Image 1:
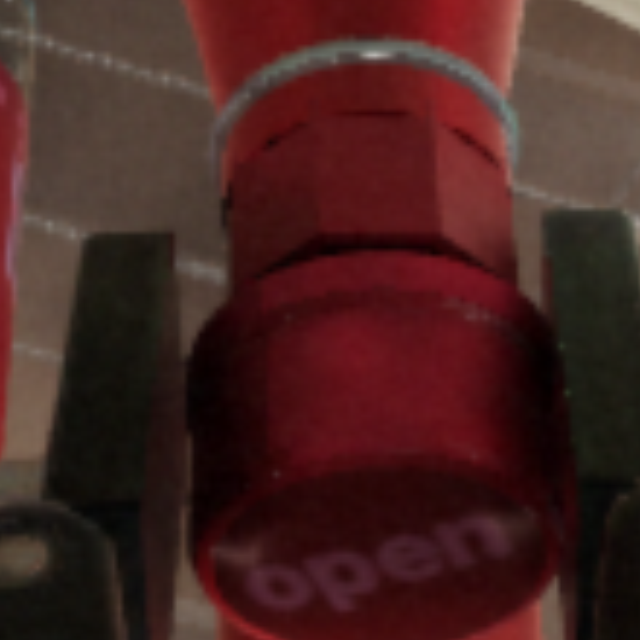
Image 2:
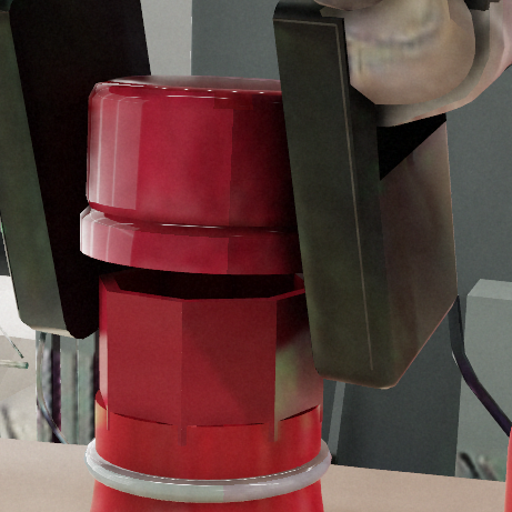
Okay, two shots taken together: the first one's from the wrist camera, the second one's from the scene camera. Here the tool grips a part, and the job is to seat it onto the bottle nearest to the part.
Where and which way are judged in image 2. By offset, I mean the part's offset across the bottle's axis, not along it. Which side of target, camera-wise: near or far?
Far.
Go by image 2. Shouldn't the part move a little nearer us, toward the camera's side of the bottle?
Yes
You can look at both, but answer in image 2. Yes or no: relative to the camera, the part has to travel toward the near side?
Yes
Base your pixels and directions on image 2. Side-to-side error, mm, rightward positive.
0.9 mm
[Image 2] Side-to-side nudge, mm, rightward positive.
-0.9 mm
